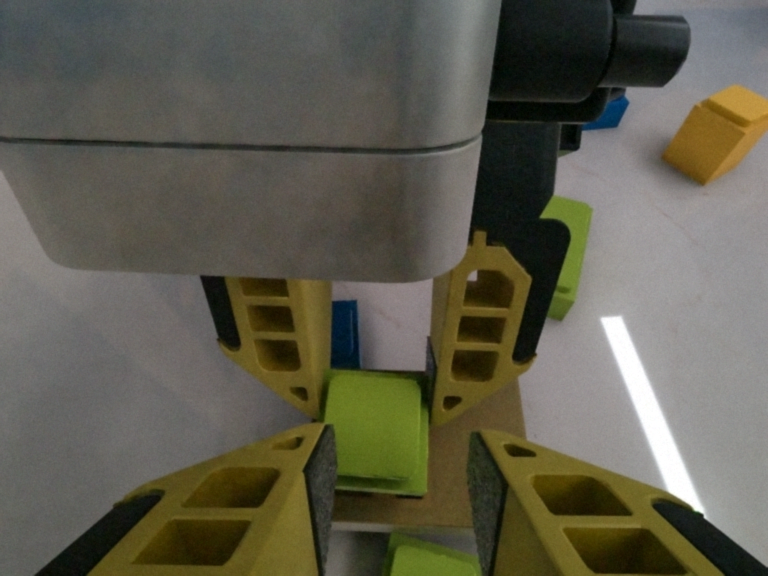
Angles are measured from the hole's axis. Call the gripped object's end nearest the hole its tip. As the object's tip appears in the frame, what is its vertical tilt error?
Tip tilted up

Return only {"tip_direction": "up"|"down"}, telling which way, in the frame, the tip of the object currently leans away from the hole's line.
{"tip_direction": "up"}

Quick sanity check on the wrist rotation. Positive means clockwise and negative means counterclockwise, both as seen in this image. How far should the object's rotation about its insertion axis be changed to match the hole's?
-2°

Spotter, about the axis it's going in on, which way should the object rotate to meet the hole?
Counterclockwise
